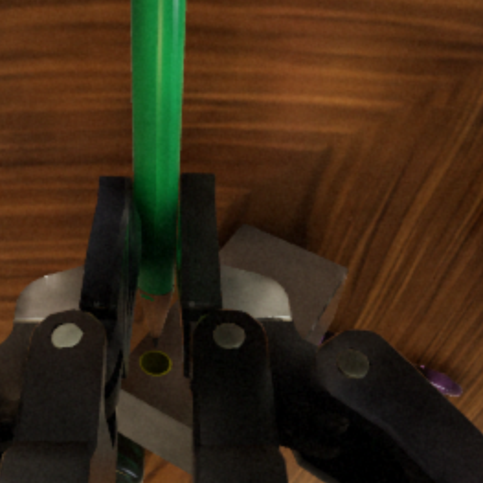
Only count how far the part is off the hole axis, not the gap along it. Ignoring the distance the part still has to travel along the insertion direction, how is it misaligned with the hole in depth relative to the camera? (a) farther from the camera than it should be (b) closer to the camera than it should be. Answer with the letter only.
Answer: a
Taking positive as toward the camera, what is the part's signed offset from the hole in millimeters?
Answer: -3.6 mm
